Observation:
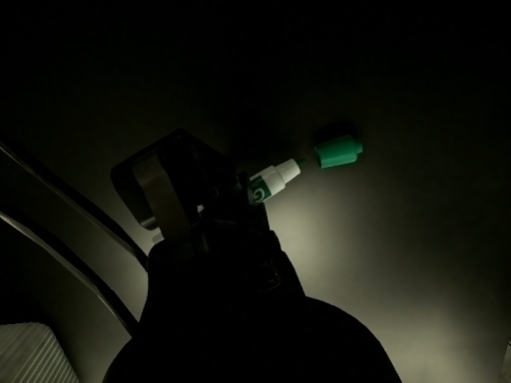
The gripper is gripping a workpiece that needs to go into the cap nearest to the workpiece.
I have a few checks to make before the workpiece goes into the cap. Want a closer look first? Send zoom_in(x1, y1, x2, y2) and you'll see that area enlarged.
zoom_in(230, 100, 340, 210)
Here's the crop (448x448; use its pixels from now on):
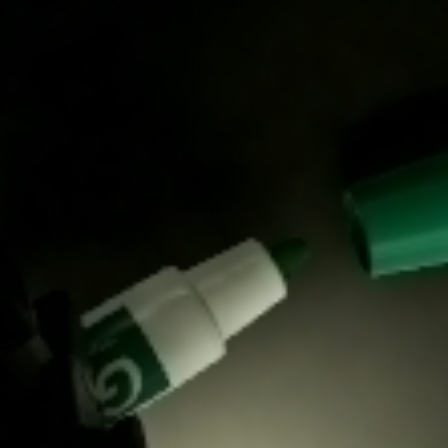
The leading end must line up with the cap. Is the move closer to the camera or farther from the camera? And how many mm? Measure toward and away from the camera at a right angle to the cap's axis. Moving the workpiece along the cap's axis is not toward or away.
Unclear from this view: probably between 11.0 mm closer and 7.0 mm farther. A closer look or another angle would help.
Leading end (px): (304, 245)
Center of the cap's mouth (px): (357, 232)
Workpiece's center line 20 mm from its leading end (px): (202, 307)
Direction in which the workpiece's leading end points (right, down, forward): [0.85, -0.52, 0.07]
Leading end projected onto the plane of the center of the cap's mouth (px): (359, 230)
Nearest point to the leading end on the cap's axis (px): (303, 246)
